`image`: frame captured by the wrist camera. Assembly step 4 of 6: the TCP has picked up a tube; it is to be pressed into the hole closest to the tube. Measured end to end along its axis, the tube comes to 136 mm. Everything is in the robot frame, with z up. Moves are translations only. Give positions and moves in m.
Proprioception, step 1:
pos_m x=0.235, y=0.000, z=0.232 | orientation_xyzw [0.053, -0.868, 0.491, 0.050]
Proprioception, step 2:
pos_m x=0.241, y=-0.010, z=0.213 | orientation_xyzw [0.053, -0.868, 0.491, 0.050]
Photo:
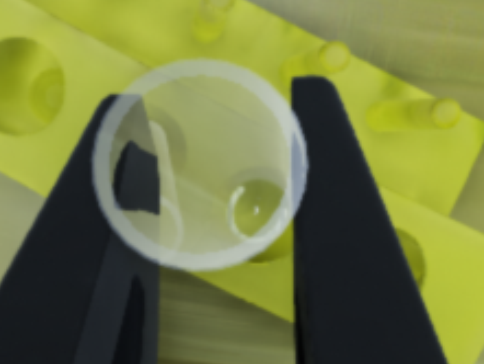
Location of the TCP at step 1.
x=0.235, y=0.000, z=0.232

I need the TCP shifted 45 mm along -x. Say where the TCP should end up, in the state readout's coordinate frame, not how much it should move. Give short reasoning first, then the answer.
Now at x=0.241, y=-0.010, z=0.213
Move by x=-0.045, y=0.000, z=0.000
x: 0.241 - 0.045 = 0.196
y: -0.010 + 0.000 = -0.010
z: 0.213 + 0.000 = 0.213
Final answer: x=0.196, y=-0.010, z=0.213
